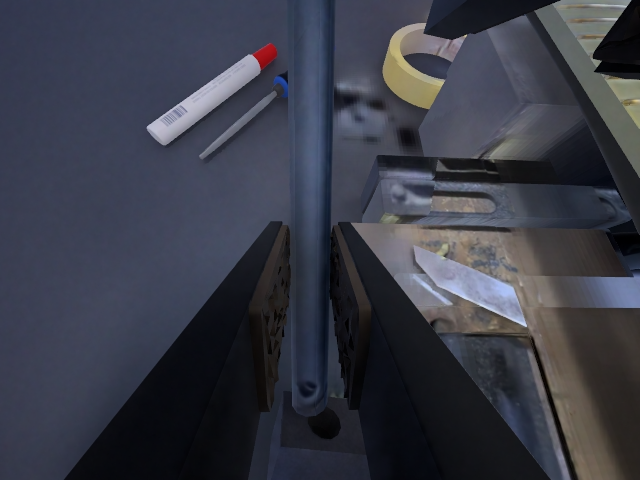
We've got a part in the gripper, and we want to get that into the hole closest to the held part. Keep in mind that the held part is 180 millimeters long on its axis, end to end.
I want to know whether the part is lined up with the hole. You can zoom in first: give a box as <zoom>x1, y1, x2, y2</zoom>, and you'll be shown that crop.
<zoom>180, 240, 400, 460</zoom>
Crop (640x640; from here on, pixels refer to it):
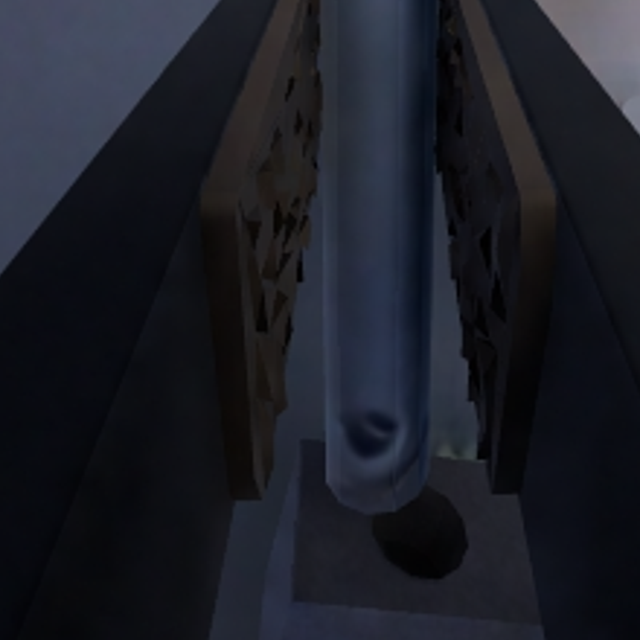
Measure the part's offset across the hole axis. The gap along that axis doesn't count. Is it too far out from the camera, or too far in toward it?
Too far in toward the camera, 7 mm.
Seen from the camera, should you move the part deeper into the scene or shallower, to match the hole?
Deeper
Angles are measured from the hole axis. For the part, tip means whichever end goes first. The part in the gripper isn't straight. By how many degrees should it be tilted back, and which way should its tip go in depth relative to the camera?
5°, tip toward the camera
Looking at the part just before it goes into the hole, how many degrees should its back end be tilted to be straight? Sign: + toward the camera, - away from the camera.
-5°
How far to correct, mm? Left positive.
-8 mm
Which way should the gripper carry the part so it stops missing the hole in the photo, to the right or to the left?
It should carry it to the right.
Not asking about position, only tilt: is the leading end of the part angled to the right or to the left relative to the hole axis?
Right
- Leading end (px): (377, 465)
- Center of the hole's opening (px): (419, 526)
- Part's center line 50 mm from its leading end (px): (378, 115)
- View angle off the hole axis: 45°
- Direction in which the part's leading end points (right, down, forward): [-0.01, 0.98, 0.18]
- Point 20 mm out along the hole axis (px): (454, 409)
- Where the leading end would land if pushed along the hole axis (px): (354, 545)
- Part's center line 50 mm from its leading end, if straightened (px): (474, 123)
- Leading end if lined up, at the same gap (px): (441, 450)
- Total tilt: 14°
